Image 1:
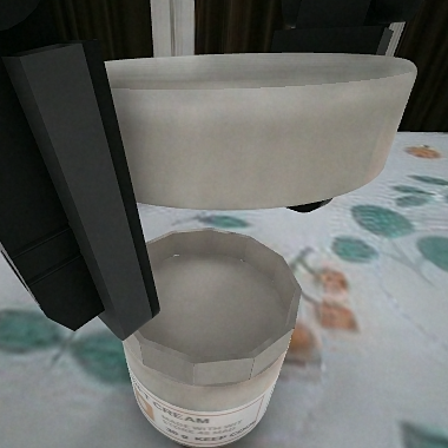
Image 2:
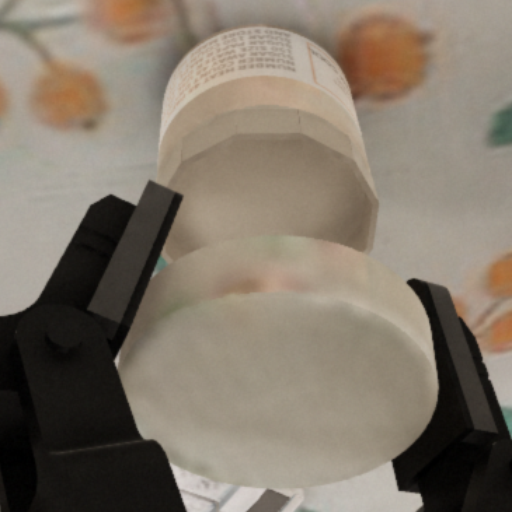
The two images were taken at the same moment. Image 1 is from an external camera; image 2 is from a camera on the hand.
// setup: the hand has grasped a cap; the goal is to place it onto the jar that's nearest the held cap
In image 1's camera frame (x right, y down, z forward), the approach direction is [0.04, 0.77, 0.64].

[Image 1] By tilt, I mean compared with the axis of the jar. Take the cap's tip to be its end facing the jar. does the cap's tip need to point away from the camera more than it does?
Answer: yes

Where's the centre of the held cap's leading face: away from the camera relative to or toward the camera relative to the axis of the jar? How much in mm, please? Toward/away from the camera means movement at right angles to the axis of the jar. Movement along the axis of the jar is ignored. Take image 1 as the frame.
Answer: toward, 0.4 mm
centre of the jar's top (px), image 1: (204, 279)
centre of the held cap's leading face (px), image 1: (213, 143)
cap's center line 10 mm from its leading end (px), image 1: (216, 82)
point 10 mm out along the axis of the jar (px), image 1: (205, 250)
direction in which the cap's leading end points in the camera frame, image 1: [0.03, 0.81, 0.58]
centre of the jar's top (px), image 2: (267, 229)
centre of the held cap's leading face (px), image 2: (278, 349)
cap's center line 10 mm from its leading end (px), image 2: (277, 393)
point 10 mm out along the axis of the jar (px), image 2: (269, 259)
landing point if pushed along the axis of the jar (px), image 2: (267, 226)
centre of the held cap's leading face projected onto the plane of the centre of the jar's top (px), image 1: (206, 280)

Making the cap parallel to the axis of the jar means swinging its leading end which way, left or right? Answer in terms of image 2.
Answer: left

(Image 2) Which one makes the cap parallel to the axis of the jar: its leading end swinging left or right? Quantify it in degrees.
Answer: left, 4°
